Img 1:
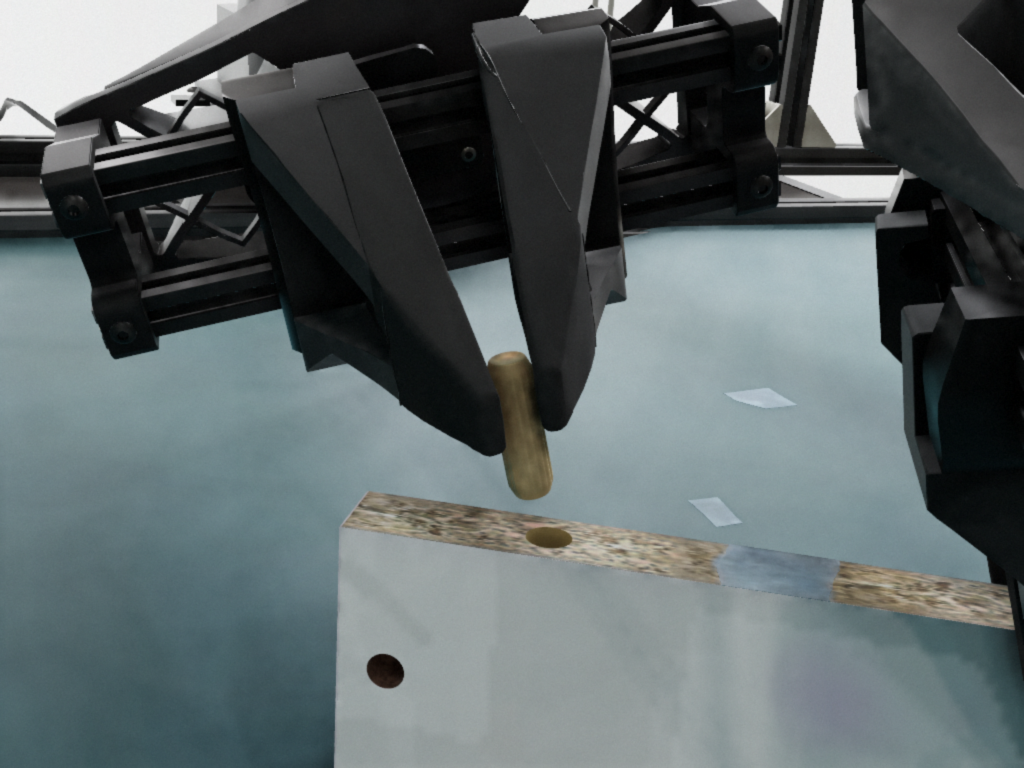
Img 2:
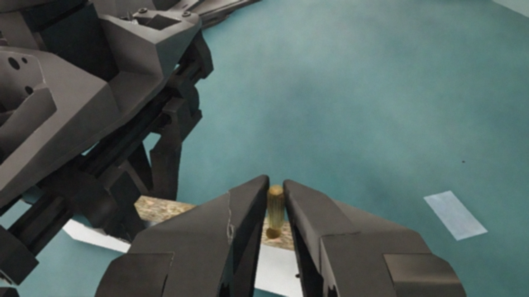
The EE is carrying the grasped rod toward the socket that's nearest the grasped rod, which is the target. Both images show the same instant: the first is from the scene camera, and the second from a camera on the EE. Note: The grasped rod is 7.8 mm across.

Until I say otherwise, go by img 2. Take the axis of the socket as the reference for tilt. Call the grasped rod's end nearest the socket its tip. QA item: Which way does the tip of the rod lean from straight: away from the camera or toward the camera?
The tip leans 6° away from the camera.

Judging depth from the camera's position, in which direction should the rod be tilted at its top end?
Away from the camera's position
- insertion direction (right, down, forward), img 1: [-0.08, 0.94, 0.34]
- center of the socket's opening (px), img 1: (548, 537)

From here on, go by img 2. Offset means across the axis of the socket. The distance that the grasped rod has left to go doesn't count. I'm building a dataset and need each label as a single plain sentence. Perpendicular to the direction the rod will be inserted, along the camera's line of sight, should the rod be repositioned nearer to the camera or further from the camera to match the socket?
It should be repositioned further from the camera.

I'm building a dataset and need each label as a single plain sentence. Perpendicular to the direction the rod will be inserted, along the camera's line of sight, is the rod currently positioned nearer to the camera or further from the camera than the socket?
It is positioned nearer to the camera.
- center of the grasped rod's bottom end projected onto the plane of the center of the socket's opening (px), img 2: (279, 234)
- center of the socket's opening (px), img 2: (273, 232)
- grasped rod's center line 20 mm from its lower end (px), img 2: (276, 196)
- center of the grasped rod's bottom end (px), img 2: (275, 224)
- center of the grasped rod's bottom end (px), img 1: (533, 492)
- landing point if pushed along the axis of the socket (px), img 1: (529, 533)
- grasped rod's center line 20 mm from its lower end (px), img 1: (511, 384)
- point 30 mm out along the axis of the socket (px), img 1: (564, 373)

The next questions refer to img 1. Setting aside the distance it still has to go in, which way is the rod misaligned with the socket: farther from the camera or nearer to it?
Farther

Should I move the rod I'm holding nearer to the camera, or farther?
I should move it nearer.
